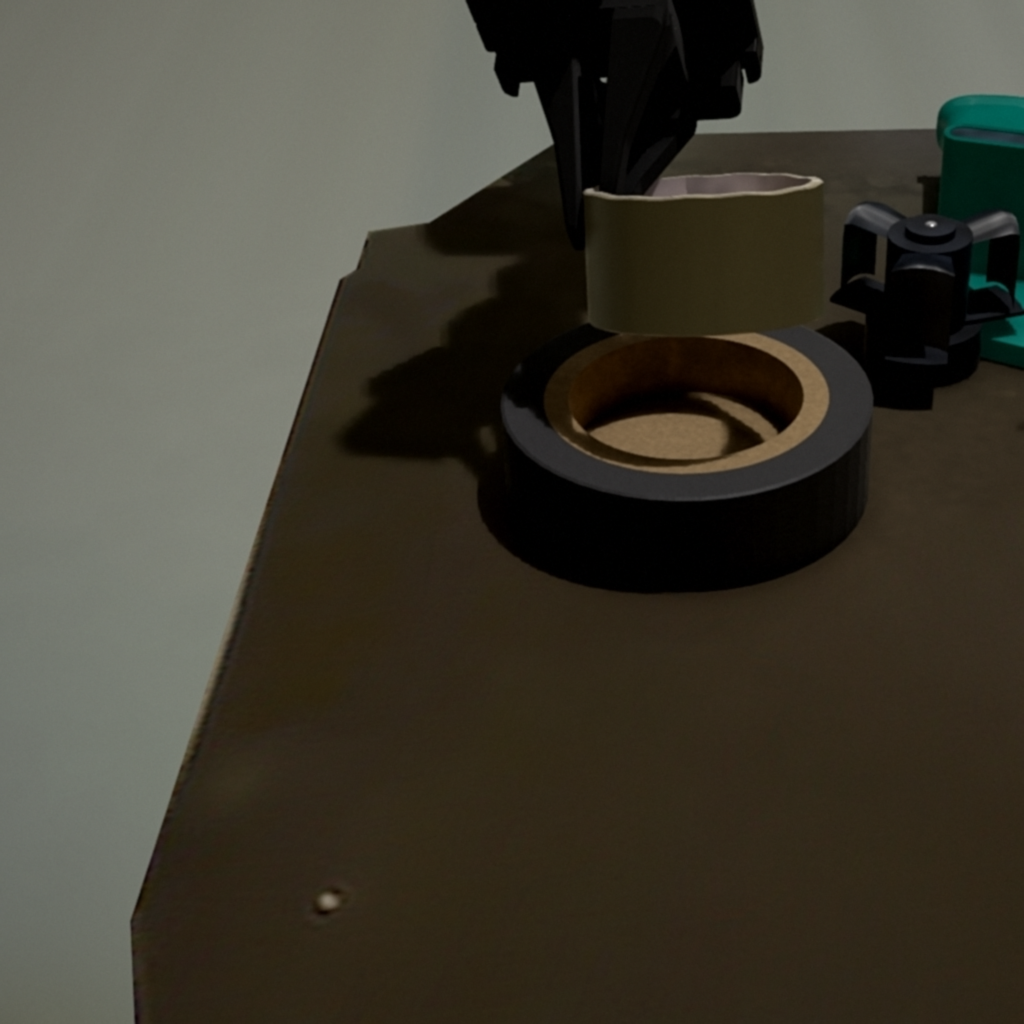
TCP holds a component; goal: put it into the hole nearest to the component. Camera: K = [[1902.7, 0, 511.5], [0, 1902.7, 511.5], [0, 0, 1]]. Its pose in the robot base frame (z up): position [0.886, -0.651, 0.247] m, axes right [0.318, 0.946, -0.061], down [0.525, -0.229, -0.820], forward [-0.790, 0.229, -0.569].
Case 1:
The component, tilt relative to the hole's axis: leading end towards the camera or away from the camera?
Towards
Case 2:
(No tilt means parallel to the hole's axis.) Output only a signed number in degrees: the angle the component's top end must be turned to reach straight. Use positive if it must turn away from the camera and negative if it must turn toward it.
-20
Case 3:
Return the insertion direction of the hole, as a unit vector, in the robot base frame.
[0.00, 0.00, -1.00]
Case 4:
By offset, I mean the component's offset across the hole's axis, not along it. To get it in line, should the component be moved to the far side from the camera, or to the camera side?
To the far side from the camera, 9.1 mm.
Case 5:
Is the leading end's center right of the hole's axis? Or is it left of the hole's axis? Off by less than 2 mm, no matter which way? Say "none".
Right
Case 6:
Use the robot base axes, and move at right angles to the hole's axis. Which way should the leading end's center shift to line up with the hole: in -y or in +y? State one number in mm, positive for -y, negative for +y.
3.6
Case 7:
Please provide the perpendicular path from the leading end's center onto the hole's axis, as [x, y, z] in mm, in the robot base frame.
[-11.4, -3.6, 0.0]
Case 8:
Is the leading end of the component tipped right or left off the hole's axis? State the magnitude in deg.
Right, 1 degree
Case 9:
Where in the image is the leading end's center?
(705, 317)
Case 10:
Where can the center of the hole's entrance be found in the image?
(685, 394)
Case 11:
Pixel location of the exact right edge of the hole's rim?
(803, 393)
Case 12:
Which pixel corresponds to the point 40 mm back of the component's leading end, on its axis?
(703, 204)
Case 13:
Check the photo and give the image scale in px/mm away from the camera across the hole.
1.4
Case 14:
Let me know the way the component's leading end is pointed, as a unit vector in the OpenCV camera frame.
[0.05, 0.97, 0.25]
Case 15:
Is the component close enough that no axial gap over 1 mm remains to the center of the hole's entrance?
No
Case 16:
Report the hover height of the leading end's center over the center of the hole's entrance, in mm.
38.1 mm
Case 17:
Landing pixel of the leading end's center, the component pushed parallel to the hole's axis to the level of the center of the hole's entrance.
(706, 407)
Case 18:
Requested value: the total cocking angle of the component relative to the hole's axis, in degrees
20 degrees
